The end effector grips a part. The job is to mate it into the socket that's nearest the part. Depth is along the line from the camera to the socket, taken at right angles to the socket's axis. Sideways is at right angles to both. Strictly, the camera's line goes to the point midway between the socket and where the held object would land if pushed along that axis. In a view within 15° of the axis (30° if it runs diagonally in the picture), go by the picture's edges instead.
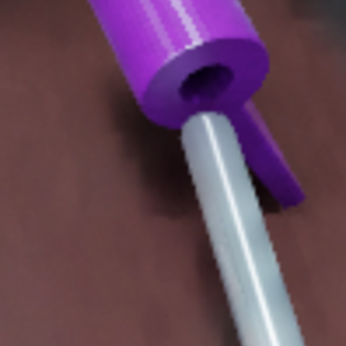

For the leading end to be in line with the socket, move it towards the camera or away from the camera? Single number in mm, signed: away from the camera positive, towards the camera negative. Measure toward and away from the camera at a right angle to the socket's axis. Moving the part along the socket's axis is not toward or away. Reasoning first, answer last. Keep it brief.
Leading end at [203, 123], socket at [206, 83]
Gap along the axis ≈ 4.4 mm
Pushed straight in, it lands at [195, 106]
Its miss has a component of 15.5 px away from the camera
Scale that way ≈ 2.96 px/mm
Offset = 15.5 / 2.96 = 5.2 mm
Answer: -5.2
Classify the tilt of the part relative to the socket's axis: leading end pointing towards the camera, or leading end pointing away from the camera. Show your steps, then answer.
If it were straight, the part would be seen about 57° from end-on
It's seen about 47° from end-on
Its tail end leans 57 - 47 = 10° towards the camera, so its leading end points away from the camera
Answer: away
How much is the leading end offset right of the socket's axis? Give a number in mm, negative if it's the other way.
-3.9
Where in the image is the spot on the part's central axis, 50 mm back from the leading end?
[268, 331]
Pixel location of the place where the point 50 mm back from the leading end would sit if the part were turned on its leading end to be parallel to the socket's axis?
[318, 343]
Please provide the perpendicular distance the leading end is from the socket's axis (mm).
6.5 mm
